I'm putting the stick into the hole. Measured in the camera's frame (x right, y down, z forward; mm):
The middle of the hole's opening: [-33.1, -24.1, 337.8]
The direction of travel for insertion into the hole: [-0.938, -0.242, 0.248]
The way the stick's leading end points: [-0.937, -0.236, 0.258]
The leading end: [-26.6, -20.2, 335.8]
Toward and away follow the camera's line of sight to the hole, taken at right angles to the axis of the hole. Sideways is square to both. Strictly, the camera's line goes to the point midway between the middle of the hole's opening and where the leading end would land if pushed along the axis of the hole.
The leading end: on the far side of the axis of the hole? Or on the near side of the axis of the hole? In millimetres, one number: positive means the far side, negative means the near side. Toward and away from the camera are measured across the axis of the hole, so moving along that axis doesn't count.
-0.2

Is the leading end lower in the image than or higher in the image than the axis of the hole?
Lower

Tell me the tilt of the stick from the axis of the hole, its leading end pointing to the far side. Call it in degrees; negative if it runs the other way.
+1

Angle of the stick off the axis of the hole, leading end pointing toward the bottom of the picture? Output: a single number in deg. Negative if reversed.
0
